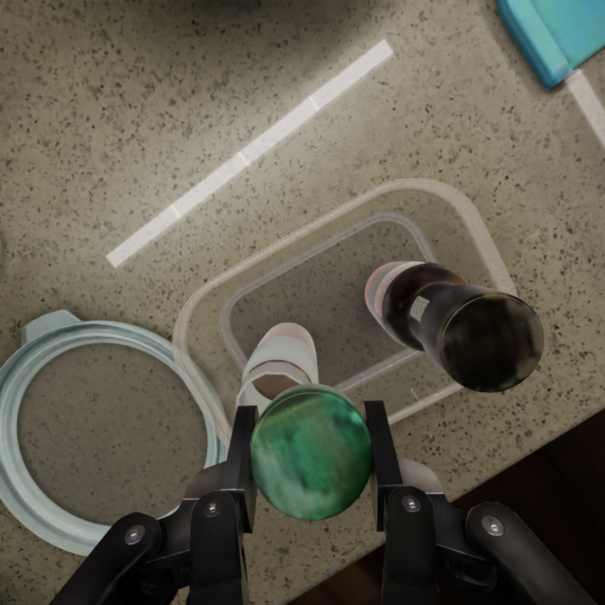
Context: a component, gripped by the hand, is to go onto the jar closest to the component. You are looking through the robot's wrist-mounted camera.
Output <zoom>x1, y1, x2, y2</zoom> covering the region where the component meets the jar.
<zoom>170, 260, 450, 540</zoom>
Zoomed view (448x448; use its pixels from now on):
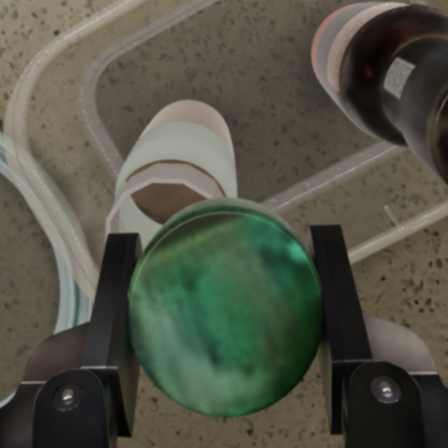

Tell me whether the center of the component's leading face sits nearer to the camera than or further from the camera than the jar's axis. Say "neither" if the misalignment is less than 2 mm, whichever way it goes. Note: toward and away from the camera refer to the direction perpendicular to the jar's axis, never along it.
nearer

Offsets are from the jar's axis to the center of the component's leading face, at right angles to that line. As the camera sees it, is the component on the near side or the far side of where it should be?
the near side

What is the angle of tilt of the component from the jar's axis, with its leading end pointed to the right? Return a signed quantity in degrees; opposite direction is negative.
3

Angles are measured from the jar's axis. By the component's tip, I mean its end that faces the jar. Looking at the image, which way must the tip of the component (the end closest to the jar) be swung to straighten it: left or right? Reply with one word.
left

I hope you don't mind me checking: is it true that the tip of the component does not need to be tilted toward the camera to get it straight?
No

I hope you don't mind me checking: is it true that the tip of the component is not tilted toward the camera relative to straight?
Yes

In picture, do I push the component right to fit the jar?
No
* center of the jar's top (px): [166, 237]
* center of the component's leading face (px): [226, 289]
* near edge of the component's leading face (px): [238, 197]
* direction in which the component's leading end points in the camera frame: [0.04, 0.12, 0.99]
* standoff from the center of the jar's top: 33.1 mm
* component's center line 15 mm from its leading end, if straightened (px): [225, 325]
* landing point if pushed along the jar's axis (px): [227, 231]
